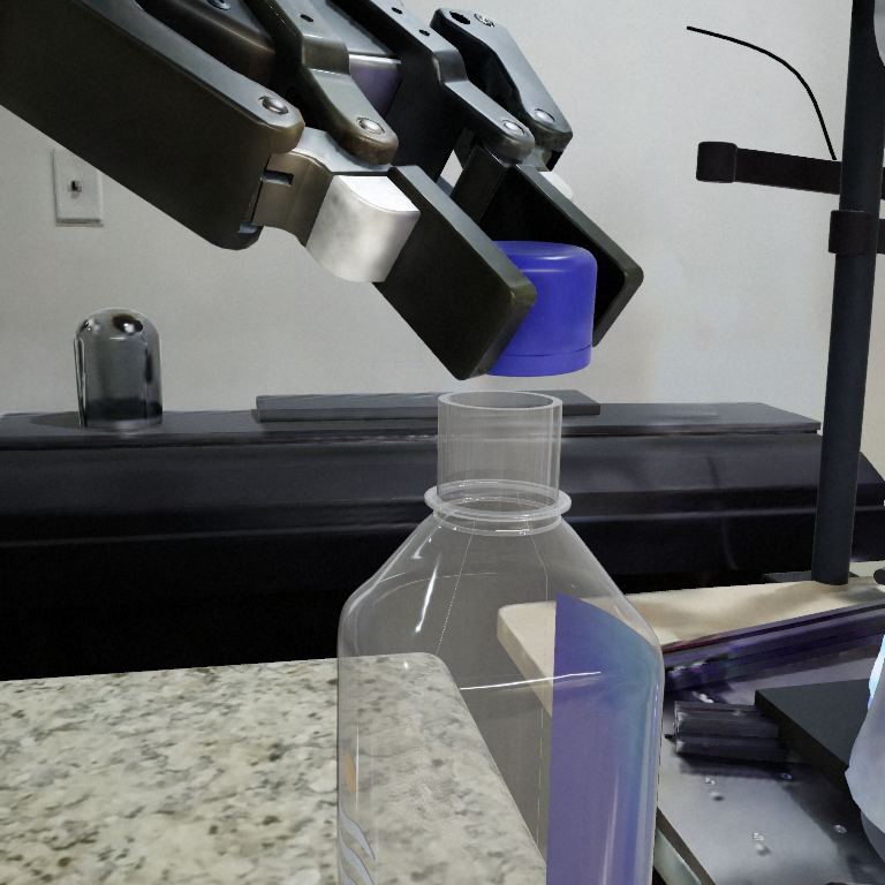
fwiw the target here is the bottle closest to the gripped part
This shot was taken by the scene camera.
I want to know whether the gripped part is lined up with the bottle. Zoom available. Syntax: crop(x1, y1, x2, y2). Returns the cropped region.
crop(370, 140, 670, 440)
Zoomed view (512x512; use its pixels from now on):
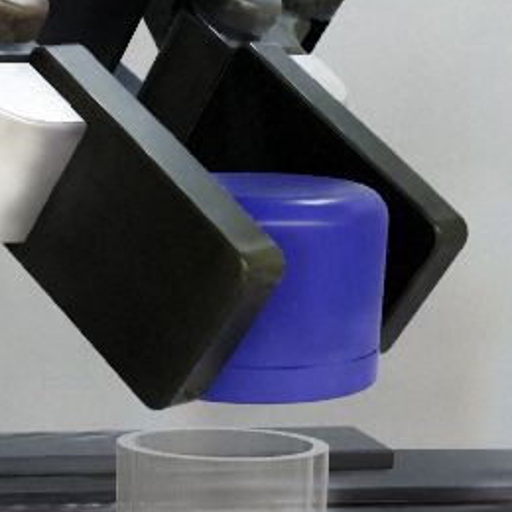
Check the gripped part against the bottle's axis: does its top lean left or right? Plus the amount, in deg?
0°
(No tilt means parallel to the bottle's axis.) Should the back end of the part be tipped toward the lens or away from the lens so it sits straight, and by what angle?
Away from the lens, 7°
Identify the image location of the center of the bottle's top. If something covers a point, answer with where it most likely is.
(222, 442)
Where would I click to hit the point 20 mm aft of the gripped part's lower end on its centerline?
(255, 203)
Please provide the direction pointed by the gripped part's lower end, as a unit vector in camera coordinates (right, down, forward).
[-0.01, 0.95, 0.32]
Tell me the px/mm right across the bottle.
8.4
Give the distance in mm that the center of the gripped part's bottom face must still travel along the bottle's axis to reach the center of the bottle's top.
8.3 mm
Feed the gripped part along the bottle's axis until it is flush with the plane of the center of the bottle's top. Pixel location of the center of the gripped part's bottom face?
(246, 443)
